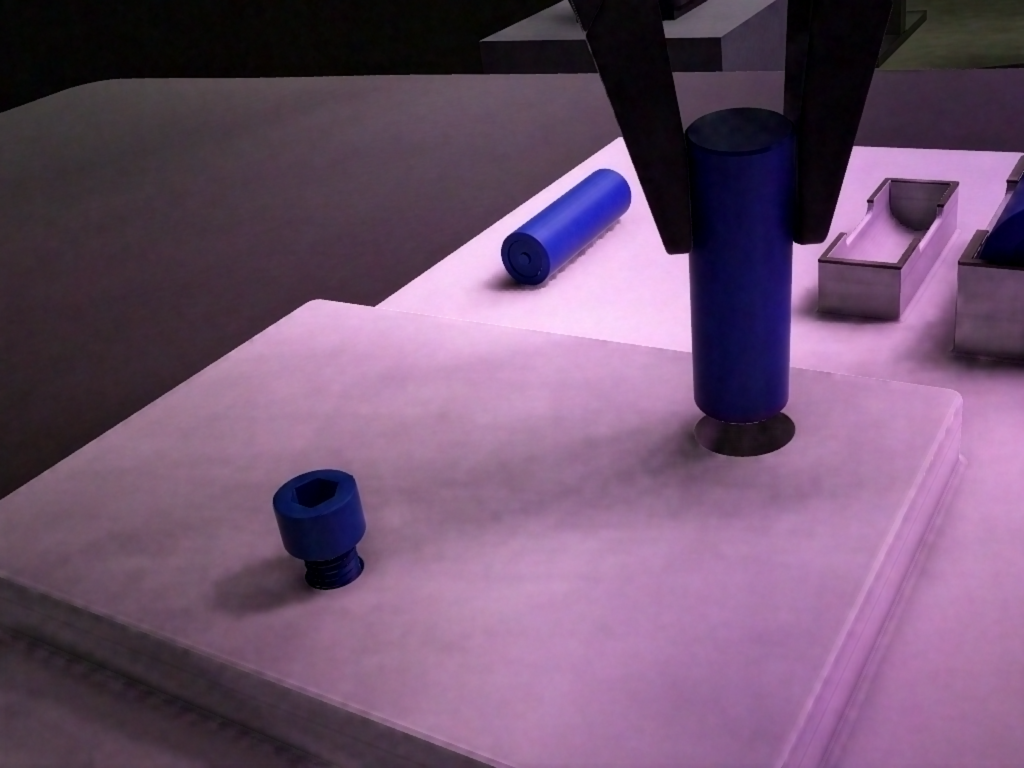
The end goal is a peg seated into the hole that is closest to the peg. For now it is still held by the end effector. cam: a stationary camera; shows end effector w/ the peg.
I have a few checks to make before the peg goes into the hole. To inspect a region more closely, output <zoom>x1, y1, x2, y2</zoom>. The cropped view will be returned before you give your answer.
<zoom>474, 0, 1024, 550</zoom>
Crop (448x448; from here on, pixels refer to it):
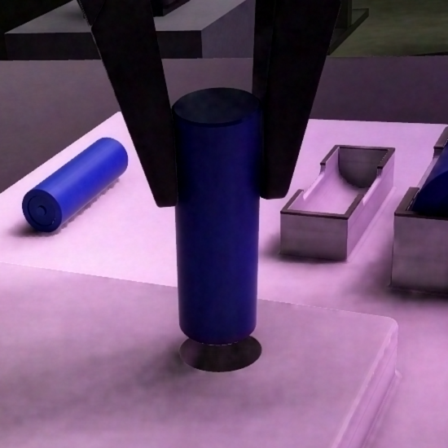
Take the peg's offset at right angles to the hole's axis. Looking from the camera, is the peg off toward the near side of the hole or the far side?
Far side
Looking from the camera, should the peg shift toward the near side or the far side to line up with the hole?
Near side
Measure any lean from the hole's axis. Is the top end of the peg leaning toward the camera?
Yes
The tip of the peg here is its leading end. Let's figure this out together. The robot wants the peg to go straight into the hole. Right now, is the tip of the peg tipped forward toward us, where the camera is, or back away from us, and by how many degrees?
Back away from us, 8 degrees.
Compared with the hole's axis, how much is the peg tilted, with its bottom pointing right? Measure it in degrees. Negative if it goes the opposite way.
-2
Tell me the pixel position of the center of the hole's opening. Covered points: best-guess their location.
(220, 349)
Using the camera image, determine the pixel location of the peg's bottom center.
(217, 323)
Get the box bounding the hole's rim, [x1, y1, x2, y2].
[180, 329, 260, 371]
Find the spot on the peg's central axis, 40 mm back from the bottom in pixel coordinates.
(215, 152)
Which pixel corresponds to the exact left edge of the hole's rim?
(179, 351)
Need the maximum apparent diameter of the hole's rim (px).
81 px
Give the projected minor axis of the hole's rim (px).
42 px
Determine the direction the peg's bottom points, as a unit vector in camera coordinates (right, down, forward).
[0.13, 0.80, 0.59]
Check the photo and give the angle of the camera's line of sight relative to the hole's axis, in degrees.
58°
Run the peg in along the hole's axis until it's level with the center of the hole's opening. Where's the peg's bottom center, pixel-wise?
(218, 343)
